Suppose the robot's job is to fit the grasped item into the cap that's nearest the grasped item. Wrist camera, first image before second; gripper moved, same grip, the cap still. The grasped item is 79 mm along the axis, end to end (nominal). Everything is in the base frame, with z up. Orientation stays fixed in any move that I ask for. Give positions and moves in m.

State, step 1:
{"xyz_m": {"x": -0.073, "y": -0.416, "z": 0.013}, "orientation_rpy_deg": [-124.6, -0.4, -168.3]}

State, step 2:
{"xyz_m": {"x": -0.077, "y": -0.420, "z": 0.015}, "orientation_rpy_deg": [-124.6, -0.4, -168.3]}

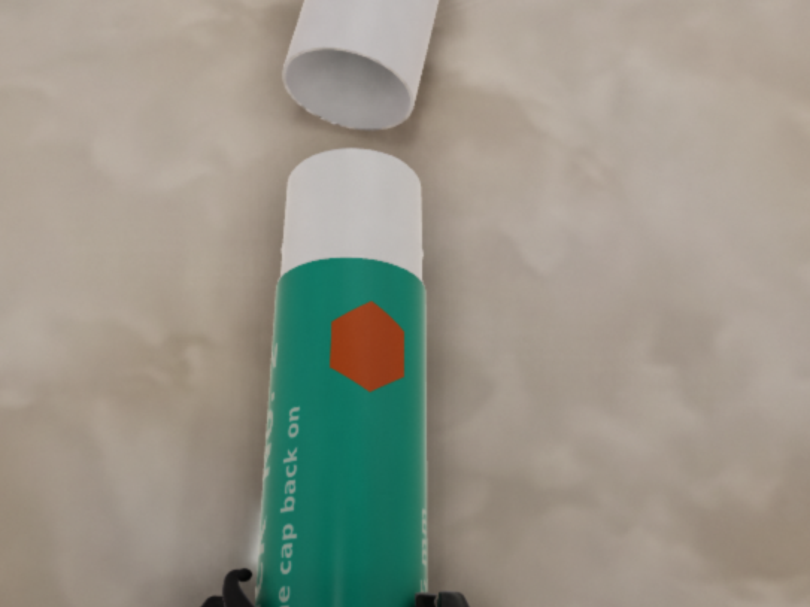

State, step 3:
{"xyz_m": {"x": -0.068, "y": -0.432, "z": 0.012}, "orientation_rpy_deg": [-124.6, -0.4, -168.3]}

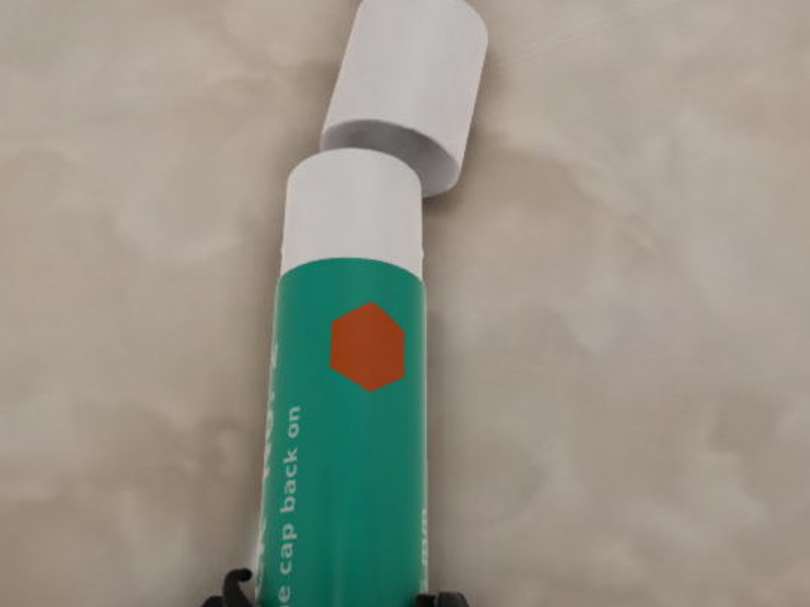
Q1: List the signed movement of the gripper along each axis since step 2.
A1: {"x": 0.009, "y": -0.012, "z": -0.003}
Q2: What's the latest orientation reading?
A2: [-124.6, -0.4, -168.3]
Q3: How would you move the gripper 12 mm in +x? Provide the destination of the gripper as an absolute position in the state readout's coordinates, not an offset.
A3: {"x": -0.056, "y": -0.432, "z": 0.012}
